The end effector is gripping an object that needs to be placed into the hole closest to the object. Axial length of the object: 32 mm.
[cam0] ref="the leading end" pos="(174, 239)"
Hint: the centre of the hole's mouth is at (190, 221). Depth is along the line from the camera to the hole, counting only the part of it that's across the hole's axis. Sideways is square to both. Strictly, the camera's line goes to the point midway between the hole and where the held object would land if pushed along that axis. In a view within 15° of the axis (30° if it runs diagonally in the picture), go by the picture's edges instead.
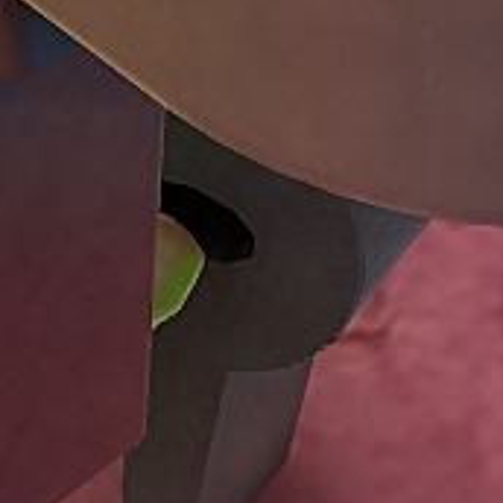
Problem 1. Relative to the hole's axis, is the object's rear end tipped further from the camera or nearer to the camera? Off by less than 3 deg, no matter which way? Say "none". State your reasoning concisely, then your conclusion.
If it were straight, the object would be seen about 45° from end-on
It's seen about 62° from end-on
Its rear end leans 62 - 45 = 17° further from the camera, so its leading end points nearer to the camera
So: further
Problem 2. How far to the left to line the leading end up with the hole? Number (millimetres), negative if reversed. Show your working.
Leading end at (174, 239), hole at (190, 221)
Gap along the axis ≈ 2.9 mm
Pushed straight in, it lands at (188, 223)
Its miss has a component of 0.4 px to the left
Scale that way ≈ 10.33 px/mm
Offset = 0.4 / 10.33 = 0.0 mm
So: 0.0
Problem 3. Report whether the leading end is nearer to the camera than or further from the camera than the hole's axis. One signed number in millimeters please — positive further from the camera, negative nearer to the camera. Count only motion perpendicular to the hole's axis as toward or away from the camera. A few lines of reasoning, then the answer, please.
Leading end at (174, 239), hole at (190, 221)
Gap along the axis ≈ 2.9 mm
Pushed straight in, it lands at (188, 223)
Its miss has a component of 3.0 px further from the camera
Scale that way ≈ 7.4 px/mm
Offset = 3.0 / 7.4 = 0.4 mm
So: 0.4
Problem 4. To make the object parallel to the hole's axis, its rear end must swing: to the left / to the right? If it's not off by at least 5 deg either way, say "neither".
right
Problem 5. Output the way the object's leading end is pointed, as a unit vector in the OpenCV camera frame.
[0.72, -0.61, 0.35]
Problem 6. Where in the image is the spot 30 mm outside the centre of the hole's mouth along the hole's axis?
(28, 399)
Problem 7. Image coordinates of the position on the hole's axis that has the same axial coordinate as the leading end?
(176, 237)
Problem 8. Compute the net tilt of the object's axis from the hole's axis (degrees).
18
